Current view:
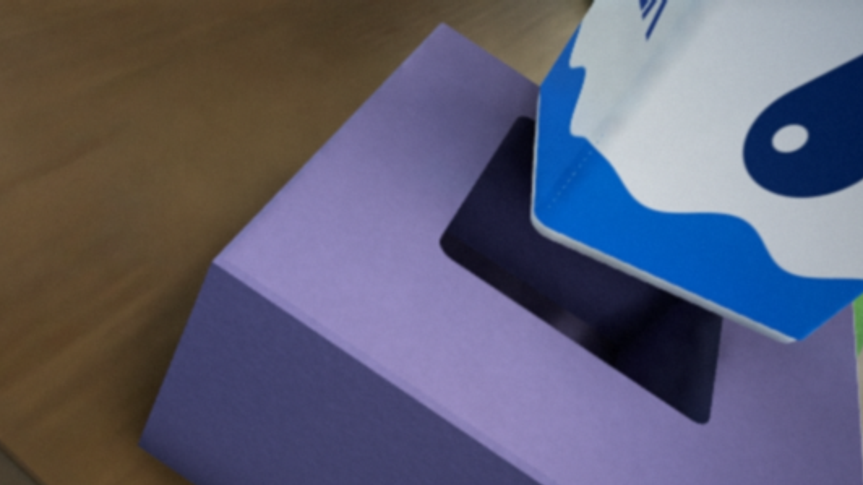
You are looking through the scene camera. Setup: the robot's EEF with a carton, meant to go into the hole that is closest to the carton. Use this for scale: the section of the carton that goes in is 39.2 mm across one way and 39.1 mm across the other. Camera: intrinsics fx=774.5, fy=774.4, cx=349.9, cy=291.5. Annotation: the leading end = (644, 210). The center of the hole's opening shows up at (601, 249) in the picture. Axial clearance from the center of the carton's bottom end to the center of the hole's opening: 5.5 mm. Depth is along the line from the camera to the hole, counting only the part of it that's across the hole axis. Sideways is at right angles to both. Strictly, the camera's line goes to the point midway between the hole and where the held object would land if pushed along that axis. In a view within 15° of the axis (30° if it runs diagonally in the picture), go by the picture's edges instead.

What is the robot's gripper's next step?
Swing the carton's rear end 3 degrees right and 2 degrees to the near side, pivoting on its leading end. Turn it 13 degrees clockwise, as seen from its rear end. Shift the carton 6.2 mm to the near side. Then guide it straight in.
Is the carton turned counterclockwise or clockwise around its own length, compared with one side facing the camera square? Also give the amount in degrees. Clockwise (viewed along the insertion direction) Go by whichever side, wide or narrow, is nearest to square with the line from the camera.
Counterclockwise, 26 degrees
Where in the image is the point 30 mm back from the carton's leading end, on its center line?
(801, 30)
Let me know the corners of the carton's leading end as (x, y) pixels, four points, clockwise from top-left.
(532, 93), (734, 190), (781, 355), (524, 237)
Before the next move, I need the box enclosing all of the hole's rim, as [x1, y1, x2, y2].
[434, 109, 731, 431]
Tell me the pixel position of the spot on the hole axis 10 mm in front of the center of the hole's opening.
(646, 203)
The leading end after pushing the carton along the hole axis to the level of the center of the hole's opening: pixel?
(620, 235)
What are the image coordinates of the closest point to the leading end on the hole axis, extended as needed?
(625, 224)
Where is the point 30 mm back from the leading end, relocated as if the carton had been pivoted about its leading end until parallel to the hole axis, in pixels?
(811, 40)
